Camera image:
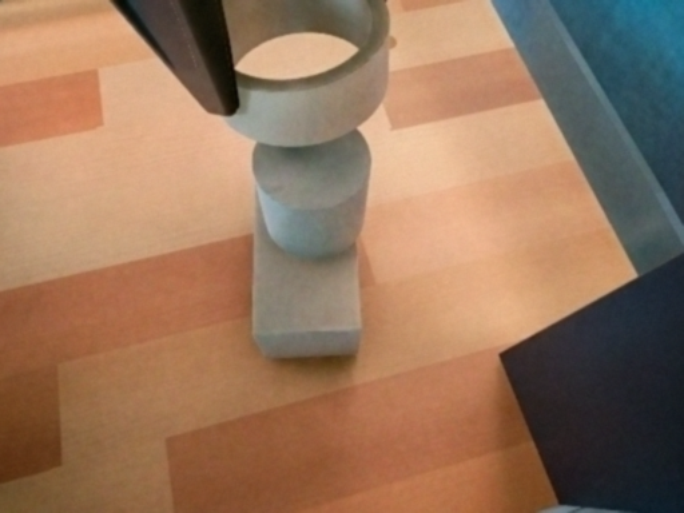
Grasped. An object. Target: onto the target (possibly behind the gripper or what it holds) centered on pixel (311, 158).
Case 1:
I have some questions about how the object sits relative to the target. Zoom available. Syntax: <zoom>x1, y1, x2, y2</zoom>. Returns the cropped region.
<zoom>140, 0, 450, 310</zoom>
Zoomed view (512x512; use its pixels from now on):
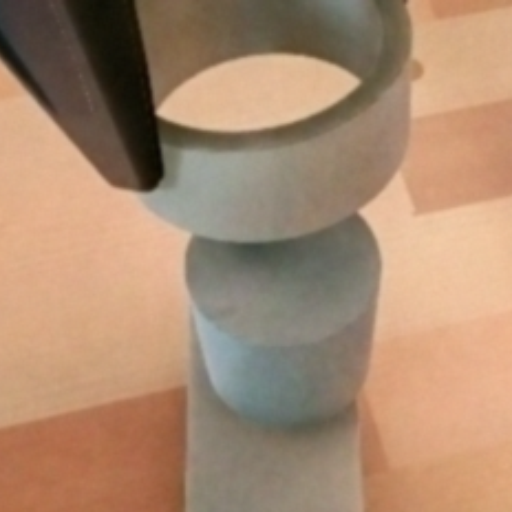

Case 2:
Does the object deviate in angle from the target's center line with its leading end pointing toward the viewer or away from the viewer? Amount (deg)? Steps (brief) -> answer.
If it were straight, the object would be seen about 43° from end-on
It's seen about 49° from end-on
Its top leans 49 - 43 = 6° away from the viewer, so its leading end points toward the viewer
Answer: toward, 6°

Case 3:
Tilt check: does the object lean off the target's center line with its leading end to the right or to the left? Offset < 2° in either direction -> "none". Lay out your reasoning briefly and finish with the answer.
Leading end at (264, 133)
10 mm back along its center line: (254, 71)
If it were straight, that would be at (260, 76)
The difference has a component of 5.6 px to the left
At about 7.85 px/mm, that's 5.6 / 7.85 = 0.7 mm
Its top leans asin(0.7 / 10) = 4° that way, so its leading end points to the right
Answer: right

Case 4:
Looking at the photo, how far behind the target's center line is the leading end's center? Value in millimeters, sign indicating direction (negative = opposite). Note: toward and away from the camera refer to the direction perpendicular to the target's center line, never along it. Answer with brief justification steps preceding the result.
Leading end at (264, 133), target at (282, 261)
Gap along the axis ≈ 12.0 mm
Pushed straight on, it lands at (268, 190)
Its miss has a component of 71.4 px away from the viewer
Scale that way ≈ 5.51 px/mm
Offset = 71.4 / 5.51 = 13.0 mm
Answer: 13.0

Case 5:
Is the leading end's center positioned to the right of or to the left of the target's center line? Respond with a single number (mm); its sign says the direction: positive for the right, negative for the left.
-1.3

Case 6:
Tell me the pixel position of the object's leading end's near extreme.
(270, 243)

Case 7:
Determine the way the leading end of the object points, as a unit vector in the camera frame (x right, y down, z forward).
[0.06, 0.49, 0.87]

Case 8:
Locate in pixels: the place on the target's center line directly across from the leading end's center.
(279, 208)
